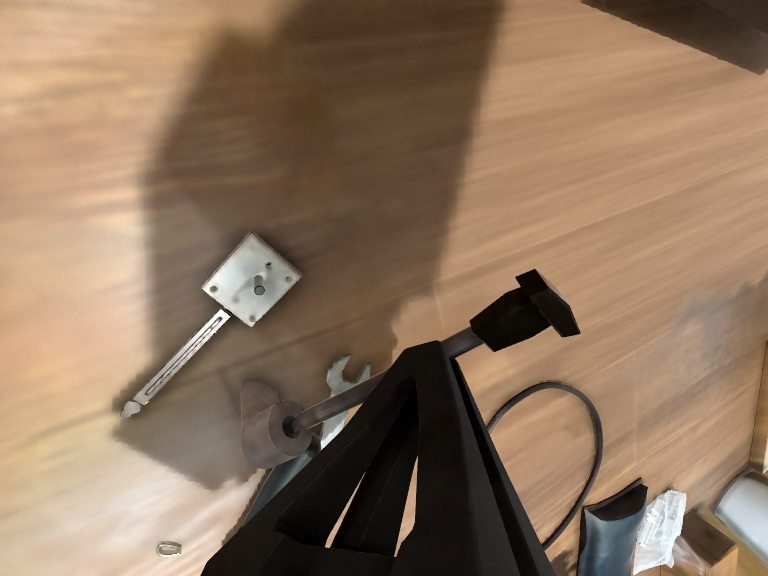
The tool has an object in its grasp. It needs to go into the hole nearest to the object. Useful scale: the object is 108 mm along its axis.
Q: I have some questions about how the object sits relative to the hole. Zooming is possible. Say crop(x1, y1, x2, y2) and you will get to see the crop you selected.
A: crop(270, 370, 370, 470)
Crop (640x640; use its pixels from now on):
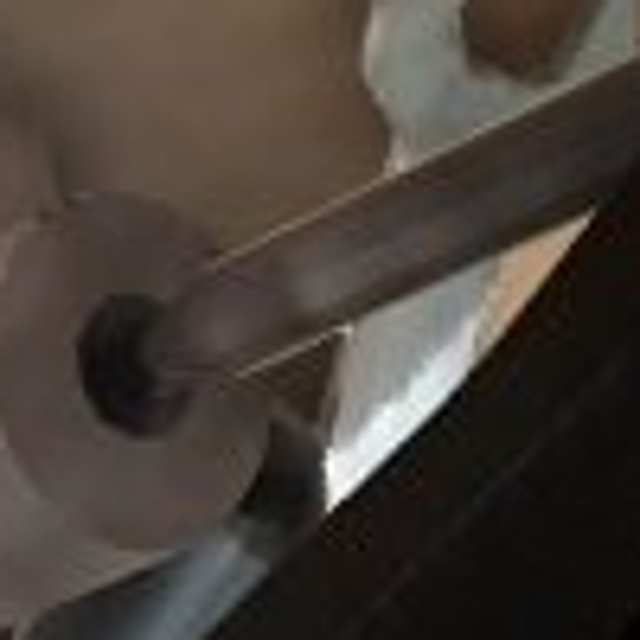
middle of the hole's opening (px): x=138, y=364
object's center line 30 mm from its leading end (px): x=533, y=164
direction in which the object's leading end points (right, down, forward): [-0.80, 0.49, 0.33]
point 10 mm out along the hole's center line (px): x=245, y=311
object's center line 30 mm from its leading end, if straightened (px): x=505, y=180
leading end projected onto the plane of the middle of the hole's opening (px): x=137, y=364
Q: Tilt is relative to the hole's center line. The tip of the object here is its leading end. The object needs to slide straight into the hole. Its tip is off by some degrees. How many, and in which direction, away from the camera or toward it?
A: 6 degrees, toward the camera.
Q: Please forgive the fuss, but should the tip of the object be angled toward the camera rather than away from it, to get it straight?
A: No
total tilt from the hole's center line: 6 deg
